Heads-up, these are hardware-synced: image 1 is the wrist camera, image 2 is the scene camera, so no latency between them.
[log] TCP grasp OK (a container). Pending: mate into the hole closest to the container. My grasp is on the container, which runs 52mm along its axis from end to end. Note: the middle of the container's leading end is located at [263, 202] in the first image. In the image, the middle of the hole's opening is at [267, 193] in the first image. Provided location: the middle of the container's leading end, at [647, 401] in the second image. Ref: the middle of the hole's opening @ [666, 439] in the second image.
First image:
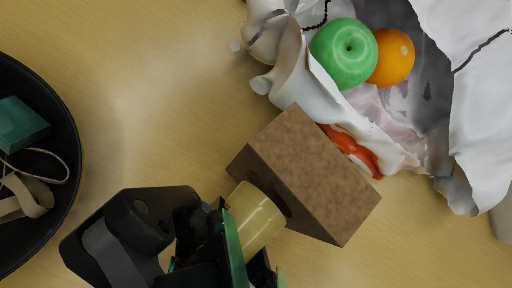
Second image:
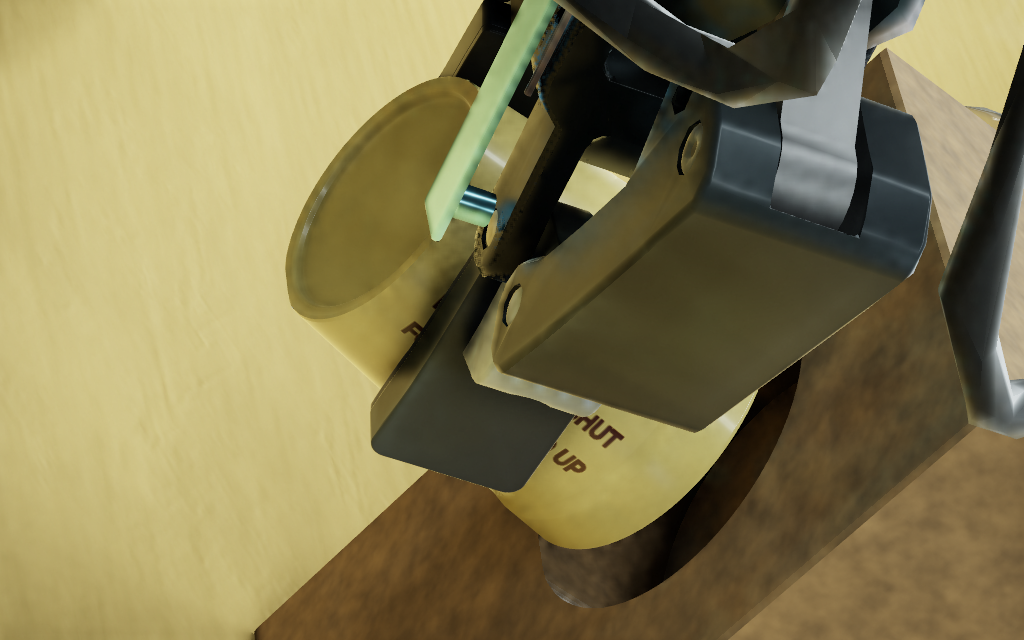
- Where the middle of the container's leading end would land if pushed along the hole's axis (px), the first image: [270, 195]

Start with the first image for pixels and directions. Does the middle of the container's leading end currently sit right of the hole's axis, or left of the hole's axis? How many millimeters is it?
2.6 mm right
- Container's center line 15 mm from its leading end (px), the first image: [249, 217]
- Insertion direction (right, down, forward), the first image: [0.71, -0.63, 0.30]

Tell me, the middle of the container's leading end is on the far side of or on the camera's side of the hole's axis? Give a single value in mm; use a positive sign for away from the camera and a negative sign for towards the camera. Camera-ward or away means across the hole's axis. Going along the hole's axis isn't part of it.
-3.8

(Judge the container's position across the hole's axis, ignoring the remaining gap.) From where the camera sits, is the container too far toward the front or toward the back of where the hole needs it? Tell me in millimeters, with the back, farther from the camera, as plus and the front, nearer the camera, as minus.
-3.8 mm
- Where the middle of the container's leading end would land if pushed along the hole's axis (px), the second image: [689, 429]
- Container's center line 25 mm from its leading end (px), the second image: [519, 308]
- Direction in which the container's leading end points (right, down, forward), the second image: [0.70, 0.51, 0.51]
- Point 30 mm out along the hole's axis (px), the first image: [239, 221]

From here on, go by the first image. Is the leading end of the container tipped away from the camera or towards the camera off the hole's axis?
Away

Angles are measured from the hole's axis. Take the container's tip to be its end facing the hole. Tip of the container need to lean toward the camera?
Yes
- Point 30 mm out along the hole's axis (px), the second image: [506, 333]
